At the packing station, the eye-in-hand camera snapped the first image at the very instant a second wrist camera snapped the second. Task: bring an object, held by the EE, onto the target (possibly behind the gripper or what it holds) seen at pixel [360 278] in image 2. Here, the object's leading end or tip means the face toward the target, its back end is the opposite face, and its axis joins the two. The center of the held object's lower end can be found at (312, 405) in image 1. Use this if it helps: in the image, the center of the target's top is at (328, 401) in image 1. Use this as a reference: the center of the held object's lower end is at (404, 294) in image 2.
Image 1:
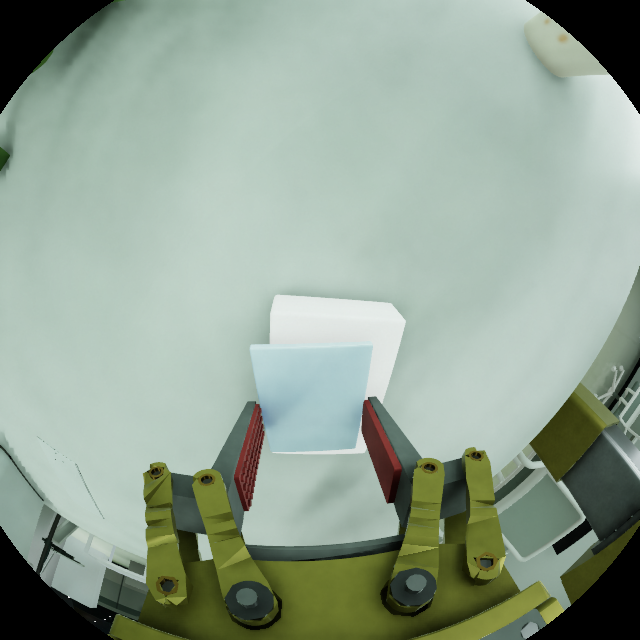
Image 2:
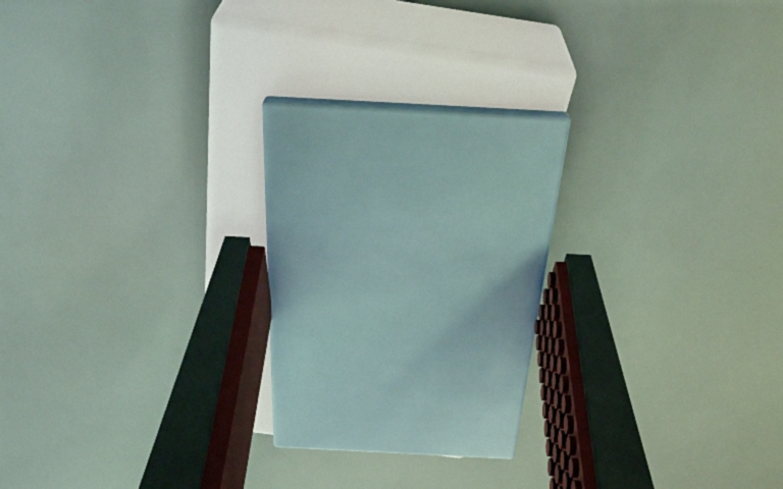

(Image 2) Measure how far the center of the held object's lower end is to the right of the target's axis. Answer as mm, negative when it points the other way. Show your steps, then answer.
Leading end at (404, 294), target at (360, 278)
Gap along the axis ≈ 3.7 mm
Pushed straight on, it lands at (404, 283)
Its miss has a component of 44.3 px to the right
Scale that way ≈ 4.71 px/mm
Offset = 44.3 / 4.71 = 9.4 mm
Answer: 9.4

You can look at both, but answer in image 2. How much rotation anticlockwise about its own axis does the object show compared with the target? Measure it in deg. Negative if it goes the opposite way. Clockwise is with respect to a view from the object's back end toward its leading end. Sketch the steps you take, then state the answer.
Across its leading end, its midline runs from (270, 287) to (537, 301)
Matched to the target, that would run from (270, 276) to (534, 311)
So it's rolled about 6° anticlockwise
Answer: 6

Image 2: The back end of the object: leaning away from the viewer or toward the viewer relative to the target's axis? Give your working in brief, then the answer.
Leading end at (404, 294)
10 mm back along its center line: (403, 322)
If it were straight, that would be at (403, 325)
The difference has a component of 2.8 px toward the viewer
At about 3.87 px/mm, that's 2.8 / 3.87 = 0.7 mm
Its back end leans asin(0.7 / 10) = 4° that way, so its leading end points away from the viewer
Answer: Toward

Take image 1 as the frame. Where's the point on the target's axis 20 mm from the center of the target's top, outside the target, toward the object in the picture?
(332, 427)

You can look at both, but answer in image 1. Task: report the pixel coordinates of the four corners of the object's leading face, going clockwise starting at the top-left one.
(250, 343), (371, 340), (354, 444), (271, 448)

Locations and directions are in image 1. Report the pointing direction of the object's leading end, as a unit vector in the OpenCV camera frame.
[-0.07, -0.49, 0.87]

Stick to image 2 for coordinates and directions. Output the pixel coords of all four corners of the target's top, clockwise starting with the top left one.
(208, 14), (580, 71), (465, 462), (200, 429)

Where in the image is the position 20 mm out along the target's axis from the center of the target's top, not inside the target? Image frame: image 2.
(353, 341)

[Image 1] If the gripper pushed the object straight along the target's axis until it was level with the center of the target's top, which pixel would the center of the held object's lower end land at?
(311, 401)
